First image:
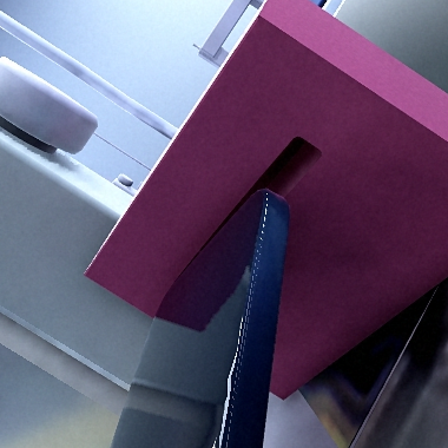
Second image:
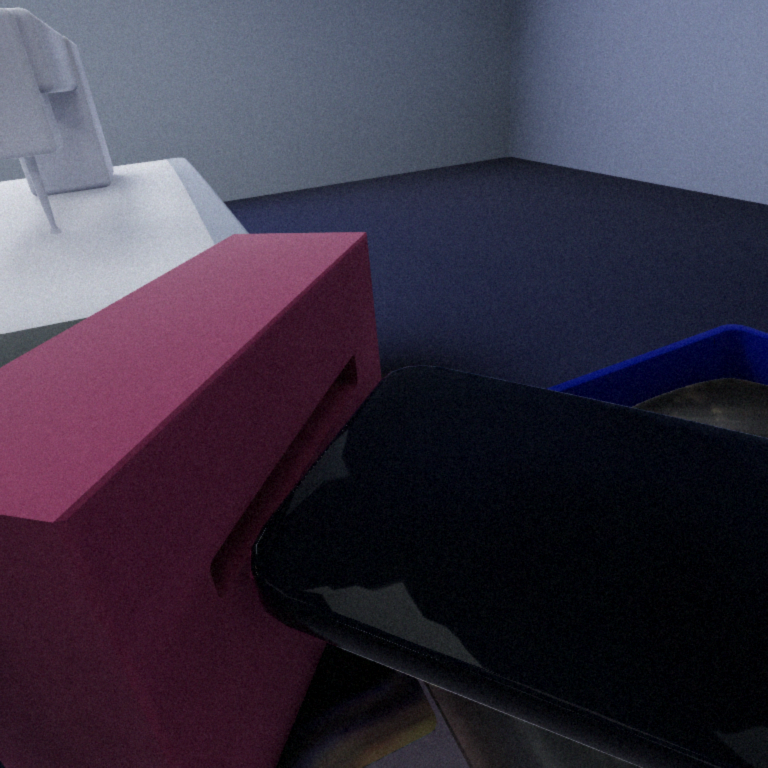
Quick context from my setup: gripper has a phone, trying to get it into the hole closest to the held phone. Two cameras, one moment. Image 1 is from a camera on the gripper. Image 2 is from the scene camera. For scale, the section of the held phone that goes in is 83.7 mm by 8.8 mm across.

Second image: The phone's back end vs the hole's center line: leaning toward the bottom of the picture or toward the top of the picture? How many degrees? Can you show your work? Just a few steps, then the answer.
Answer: Leading end at (330,452)
50 mm back along its center line: (547,514)
If it were straight, that would be at (553,474)
The difference has a component of 40.7 px toward the bottom of the picture
At about 4.9 px/mm, that's 40.7 / 4.9 = 8.3 mm
Its back end leans asin(8.3 / 50) = 10° that way, so its leading end points toward the top of the picture
Answer: 10° down
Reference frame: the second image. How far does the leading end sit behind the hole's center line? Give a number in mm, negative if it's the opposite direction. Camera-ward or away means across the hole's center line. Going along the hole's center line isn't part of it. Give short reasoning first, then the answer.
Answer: The second image: leading end at (330,452), hole at (302,448)
The first image: leading end at (217,248), hole at (237,227)
Let g be the gap along the axis, d the offset away from the second image's camera, and s the offset downward in the second image
s ≈ 0.2 mm
In the second image it looks 6.4 mm out along the axis: 0.92 g + 0.4 d = 6.4
In the first image it looks -4.5 mm across the axis (right is positive): 0.84 d + 0.55 s = -4.5
Solving: g = 9.3 mm, d = -5.5 mm
Answer: -5.5
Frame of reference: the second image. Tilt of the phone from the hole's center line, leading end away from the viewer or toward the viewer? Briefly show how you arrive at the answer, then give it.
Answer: If it were straight, the phone would be seen about 69° from end-on
It's seen about 68° from end-on
Its back end leans 69 - 68 = 1° toward the viewer, so its leading end points away from the viewer
Answer: away
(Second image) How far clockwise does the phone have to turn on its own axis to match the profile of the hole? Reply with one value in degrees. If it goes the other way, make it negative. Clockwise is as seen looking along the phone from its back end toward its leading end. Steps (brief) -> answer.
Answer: Across its leading end, its midline runs from (329,438) to (331,466)
Matched to the hole, that would run from (329,438) to (330,466)
So it's rolled about 1° anticlockwise
Answer: 1
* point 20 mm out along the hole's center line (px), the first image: (225,268)
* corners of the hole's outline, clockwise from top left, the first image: (296,134), (324,153), (191,299), (169,285)
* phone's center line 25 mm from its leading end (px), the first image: (200,315)
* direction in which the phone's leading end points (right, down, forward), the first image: [0.20, -0.58, 0.79]
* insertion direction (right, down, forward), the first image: [0.23, -0.44, 0.87]
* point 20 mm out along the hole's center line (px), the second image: (380,456)
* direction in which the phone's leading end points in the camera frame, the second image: [-0.92, -0.22, 0.32]
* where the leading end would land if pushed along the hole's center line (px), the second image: (293,448)
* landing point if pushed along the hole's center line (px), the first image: (223,229)
